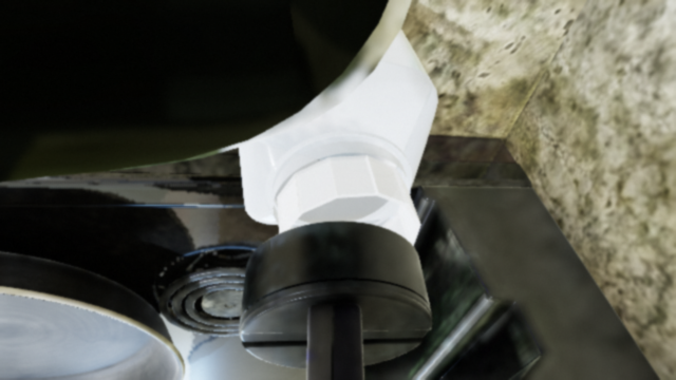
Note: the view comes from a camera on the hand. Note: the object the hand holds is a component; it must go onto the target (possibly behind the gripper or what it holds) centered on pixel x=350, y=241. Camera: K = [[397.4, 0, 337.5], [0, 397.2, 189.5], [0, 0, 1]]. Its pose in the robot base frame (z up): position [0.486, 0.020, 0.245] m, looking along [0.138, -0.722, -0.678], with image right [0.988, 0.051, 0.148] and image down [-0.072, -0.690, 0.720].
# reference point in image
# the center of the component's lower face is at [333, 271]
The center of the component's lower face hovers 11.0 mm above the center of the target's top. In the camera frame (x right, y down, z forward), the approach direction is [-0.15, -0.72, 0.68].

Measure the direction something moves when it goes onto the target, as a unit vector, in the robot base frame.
[0.00, 0.00, -1.00]
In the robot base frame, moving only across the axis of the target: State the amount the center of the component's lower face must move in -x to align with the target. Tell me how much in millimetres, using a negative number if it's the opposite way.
-7.5
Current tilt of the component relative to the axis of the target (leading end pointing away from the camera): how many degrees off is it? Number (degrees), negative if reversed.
-1.1
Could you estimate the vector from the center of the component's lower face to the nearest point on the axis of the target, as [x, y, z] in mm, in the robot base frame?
[7.5, 0.4, 0.0]
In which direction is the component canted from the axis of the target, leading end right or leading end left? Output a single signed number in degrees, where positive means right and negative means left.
5.1
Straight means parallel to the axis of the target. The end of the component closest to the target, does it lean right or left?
It leans right.
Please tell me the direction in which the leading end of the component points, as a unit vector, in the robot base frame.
[0.08, 0.03, -1.00]
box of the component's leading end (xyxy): [245, 219, 418, 309]
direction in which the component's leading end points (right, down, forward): [-0.06, -0.75, 0.66]
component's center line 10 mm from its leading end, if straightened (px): [337, 300]
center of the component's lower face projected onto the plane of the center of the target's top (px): [328, 244]
